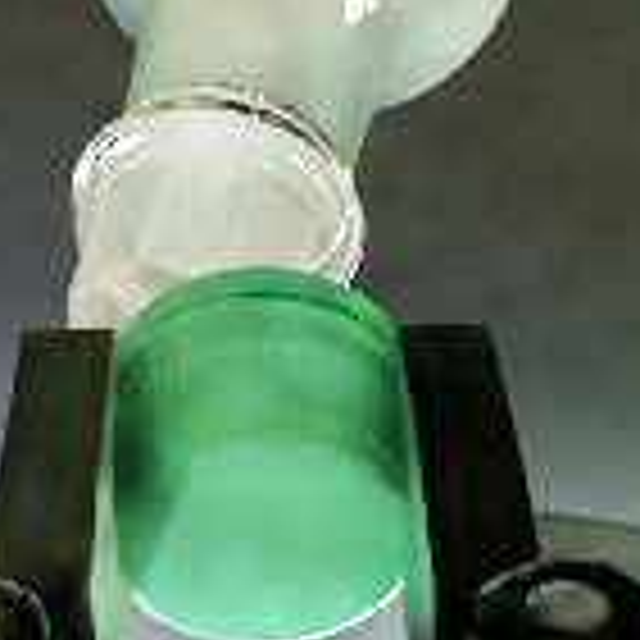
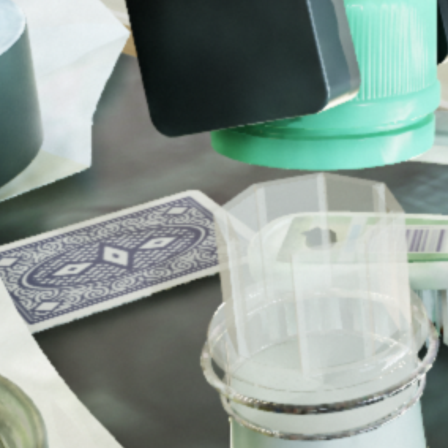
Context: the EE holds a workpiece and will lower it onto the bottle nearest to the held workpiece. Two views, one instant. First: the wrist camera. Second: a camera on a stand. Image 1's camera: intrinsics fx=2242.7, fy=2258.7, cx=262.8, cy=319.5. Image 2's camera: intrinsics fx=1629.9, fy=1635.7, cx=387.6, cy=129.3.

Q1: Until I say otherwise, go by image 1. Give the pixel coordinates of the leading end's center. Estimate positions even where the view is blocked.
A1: x=259, y=381
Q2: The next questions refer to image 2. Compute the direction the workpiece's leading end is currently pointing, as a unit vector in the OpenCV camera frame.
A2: [0.00, 0.97, 0.23]
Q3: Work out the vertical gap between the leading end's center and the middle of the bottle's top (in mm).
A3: 5 mm
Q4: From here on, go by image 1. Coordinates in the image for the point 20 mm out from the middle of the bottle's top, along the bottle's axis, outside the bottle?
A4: x=134, y=518
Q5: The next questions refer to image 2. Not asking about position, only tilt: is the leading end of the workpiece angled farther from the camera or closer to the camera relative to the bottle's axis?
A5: closer
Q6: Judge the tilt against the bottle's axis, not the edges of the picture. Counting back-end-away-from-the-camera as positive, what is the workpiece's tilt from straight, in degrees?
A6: 9 degrees
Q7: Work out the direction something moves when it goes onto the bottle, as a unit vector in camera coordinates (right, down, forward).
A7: [0.06, 0.92, 0.38]
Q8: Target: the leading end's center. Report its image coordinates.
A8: x=322, y=142
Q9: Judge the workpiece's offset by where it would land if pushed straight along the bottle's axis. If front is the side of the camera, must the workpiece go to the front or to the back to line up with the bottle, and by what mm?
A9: To the front, 7 mm.
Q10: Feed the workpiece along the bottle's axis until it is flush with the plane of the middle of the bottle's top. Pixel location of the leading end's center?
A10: x=326, y=182
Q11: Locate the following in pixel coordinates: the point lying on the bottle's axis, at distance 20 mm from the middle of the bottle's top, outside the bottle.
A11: x=292, y=38
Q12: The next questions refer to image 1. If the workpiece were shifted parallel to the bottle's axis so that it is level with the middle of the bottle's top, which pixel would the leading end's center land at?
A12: x=268, y=340
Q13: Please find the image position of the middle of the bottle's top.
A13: x=182, y=346
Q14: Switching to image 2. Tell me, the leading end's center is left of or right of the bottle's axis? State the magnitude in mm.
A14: right, 2 mm
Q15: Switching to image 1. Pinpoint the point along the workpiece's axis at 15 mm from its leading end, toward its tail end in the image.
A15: x=261, y=514
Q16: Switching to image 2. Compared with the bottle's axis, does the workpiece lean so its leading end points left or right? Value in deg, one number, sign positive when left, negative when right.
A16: +4
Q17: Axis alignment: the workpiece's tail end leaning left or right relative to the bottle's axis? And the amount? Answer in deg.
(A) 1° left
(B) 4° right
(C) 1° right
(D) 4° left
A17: B
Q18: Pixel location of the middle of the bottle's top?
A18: x=308, y=212
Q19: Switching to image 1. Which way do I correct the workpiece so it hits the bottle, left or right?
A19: left
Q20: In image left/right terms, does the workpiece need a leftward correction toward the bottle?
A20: Yes
